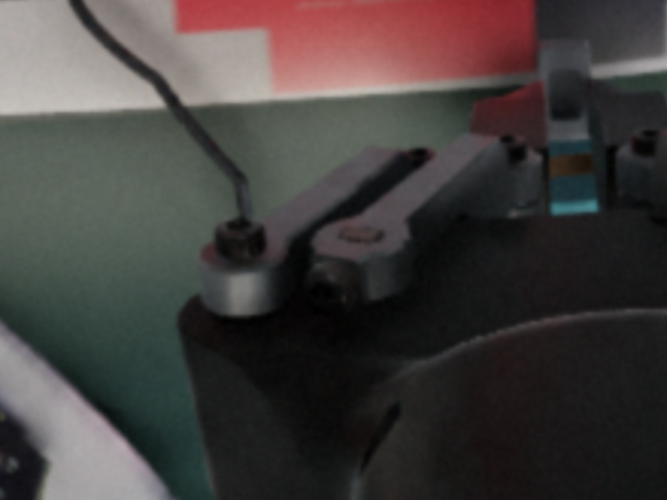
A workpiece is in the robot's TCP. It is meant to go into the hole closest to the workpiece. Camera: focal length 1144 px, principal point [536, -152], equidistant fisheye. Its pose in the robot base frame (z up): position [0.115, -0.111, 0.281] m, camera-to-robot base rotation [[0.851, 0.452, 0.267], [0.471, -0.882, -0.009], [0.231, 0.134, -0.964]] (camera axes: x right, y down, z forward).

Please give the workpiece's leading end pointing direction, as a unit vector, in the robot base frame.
[0.50, -0.86, 0.07]
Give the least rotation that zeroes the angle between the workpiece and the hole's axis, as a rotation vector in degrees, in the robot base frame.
[4, 2, 1]
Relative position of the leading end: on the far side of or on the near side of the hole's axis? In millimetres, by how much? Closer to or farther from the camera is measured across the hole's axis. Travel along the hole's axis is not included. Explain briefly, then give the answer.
Leading end at [565, 135], hole at [566, 165]
Gap along the axis ≈ 7.7 mm
Pushed straight in, it lands at [566, 169]
Its miss has a component of 3.7 px to the near side
Scale that way ≈ 1.95 px/mm
Offset = 3.7 / 1.95 = 1.9 mm
Answer: near side, 1.9 mm
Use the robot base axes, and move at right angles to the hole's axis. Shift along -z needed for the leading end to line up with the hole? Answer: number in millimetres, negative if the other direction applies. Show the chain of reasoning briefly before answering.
Move right ≈ 0.1 mm, along [0.83, 0.50, 0.25]
Move to the far side ≈ 1.9 mm, along [0.21, 0.13, -0.97]
z: 0.1 × 0.25 + 1.9 × -0.97 = -1.8 mm
Answer: 1.8
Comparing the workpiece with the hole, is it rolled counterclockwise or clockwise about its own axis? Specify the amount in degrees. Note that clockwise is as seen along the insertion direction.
Hard to tell from this view: somewhere between 32° clockwise and 3° clockwise. I'd look again from closer, or from another side.
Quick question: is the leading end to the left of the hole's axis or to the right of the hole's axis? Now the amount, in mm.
left, 0.1 mm
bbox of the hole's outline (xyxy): [534, 154, 599, 177]
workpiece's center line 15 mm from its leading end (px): [563, 65]
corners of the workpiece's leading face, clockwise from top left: [539, 130], [589, 128], [592, 139], [540, 142]
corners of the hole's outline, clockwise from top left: [534, 159], [590, 154], [599, 171], [541, 177]
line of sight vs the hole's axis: 66°
